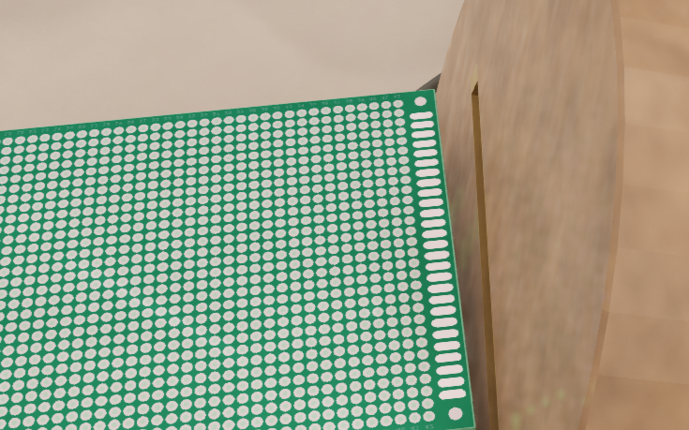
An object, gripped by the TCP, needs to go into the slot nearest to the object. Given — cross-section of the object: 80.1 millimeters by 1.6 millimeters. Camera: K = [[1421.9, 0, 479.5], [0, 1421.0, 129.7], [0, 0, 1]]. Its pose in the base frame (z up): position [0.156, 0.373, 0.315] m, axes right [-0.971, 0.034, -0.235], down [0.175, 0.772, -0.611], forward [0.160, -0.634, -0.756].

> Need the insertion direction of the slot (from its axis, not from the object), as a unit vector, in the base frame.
[-0.87, -0.01, -0.50]
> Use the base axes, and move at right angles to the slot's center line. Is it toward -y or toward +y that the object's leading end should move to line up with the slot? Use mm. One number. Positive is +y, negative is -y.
0
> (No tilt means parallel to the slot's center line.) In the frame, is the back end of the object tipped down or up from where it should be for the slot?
down
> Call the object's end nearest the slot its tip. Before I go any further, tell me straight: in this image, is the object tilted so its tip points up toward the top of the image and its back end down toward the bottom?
Yes
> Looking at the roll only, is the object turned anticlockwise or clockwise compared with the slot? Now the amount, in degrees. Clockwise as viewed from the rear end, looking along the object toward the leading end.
1° anticlockwise
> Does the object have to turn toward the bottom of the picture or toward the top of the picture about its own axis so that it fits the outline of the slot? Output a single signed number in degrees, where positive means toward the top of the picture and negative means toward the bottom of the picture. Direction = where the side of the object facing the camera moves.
-1
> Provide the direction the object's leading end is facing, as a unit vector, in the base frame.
[-0.97, -0.08, -0.22]
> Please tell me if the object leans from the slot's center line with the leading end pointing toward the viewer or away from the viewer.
Toward
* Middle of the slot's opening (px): (483, 247)
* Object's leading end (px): (453, 244)
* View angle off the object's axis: 88°
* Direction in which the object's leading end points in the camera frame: [0.99, -0.10, 0.06]
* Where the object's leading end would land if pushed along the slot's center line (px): (483, 248)
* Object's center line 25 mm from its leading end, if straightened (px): (327, 228)
